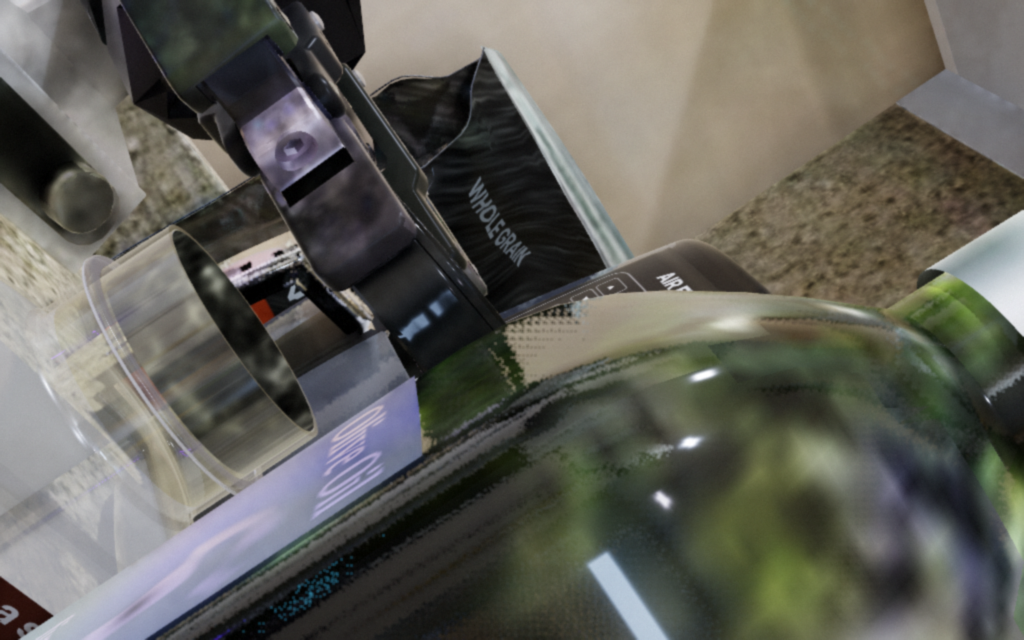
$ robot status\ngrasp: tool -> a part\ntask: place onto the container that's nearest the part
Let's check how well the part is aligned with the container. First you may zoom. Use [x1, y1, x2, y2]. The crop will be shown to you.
[40, 150, 500, 610]
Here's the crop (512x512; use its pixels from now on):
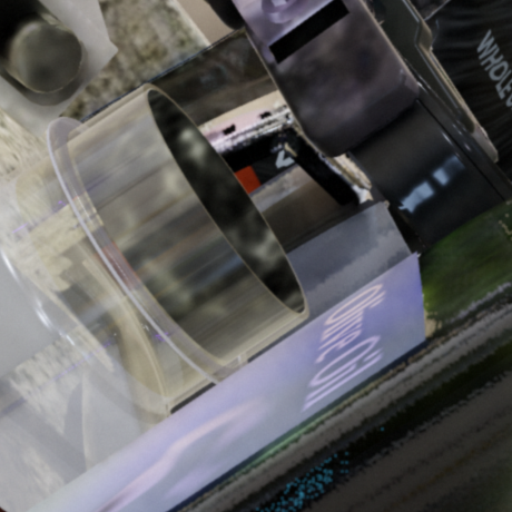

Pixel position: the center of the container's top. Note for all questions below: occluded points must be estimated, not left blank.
(228, 200)

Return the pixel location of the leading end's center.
(381, 187)

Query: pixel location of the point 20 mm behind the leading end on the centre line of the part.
(456, 123)

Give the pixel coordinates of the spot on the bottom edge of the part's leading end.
(471, 291)

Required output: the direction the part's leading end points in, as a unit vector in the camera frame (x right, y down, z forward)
[-0.76, 0.65, -0.05]

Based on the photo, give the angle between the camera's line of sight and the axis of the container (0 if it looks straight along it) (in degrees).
81 degrees

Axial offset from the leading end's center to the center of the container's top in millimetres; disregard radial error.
22 mm

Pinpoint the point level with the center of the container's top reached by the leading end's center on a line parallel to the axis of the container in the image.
(290, 248)

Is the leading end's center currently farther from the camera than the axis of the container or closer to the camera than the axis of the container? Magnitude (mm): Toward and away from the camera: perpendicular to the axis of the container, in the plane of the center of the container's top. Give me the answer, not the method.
Farther, 31 mm

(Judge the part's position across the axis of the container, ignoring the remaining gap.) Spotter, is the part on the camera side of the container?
No

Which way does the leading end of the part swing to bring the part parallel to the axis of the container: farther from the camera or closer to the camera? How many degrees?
Farther, 2 degrees

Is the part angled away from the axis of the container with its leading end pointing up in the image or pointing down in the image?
Down
